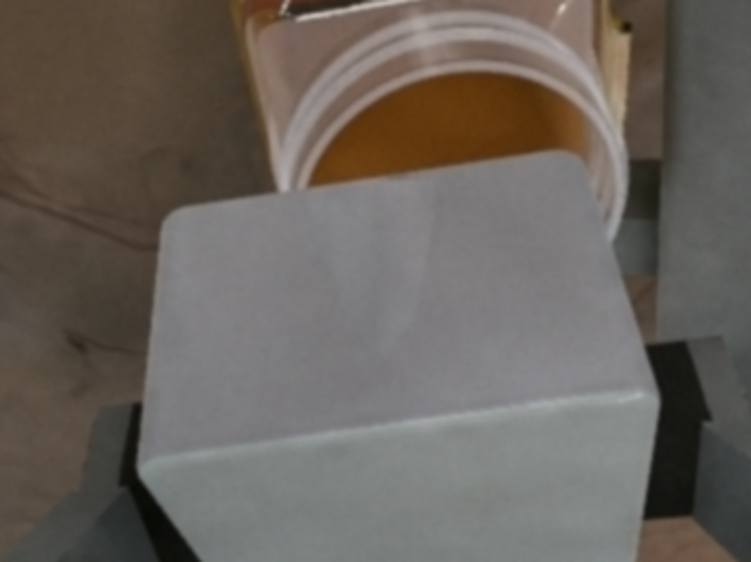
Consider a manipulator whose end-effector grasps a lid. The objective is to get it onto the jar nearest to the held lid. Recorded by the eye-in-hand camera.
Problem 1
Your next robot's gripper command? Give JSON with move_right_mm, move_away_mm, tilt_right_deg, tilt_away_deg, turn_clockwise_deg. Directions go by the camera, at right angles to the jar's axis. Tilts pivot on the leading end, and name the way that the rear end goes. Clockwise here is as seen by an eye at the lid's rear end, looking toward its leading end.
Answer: {"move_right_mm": 11.5, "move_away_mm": -1.8, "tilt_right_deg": 5, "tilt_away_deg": -16, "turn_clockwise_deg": 0}
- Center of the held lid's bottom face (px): (394, 300)
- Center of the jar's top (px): (460, 219)
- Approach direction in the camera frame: [-0.12, -0.68, 0.73]
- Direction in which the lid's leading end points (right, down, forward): [-0.09, -0.86, 0.50]
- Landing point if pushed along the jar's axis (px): (384, 248)
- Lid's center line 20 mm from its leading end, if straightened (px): (413, 400)
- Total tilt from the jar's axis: 17°
